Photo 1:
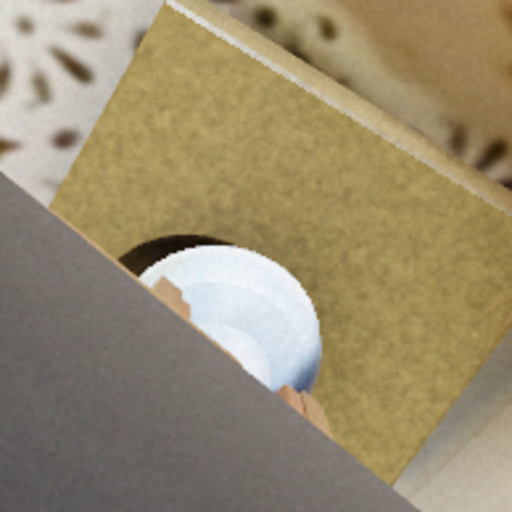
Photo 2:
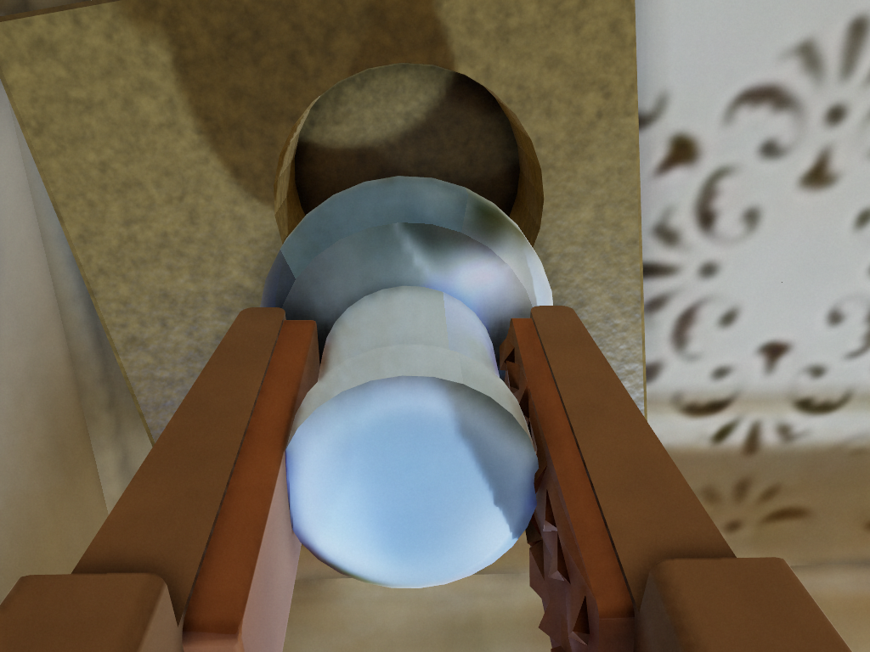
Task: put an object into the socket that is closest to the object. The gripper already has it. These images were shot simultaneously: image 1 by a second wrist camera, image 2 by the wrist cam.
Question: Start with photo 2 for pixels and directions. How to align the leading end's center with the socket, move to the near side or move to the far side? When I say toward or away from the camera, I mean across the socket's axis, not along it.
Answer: near side
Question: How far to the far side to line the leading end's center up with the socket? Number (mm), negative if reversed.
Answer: -8
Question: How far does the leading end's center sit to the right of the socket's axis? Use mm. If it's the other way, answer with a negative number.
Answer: -1
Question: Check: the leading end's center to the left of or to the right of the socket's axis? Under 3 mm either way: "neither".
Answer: neither
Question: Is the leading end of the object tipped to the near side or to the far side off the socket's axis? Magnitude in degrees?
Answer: 0.9° to the far side
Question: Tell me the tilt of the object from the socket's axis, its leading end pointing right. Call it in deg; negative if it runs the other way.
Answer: +0.4
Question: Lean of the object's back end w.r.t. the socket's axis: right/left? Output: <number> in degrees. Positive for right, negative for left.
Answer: -0.4
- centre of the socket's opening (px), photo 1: [188, 335]
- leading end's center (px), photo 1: [217, 343]
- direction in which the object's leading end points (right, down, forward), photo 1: [0.03, -0.39, 0.92]
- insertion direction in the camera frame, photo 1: [0.02, -0.37, 0.93]
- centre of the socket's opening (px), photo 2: [410, 207]
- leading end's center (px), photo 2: [408, 316]
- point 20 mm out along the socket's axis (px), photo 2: [413, 252]
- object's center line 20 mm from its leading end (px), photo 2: [409, 401]
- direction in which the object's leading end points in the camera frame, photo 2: [-0.04, -0.41, 0.91]
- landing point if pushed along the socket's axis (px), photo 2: [406, 264]
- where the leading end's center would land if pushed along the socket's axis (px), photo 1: [221, 304]
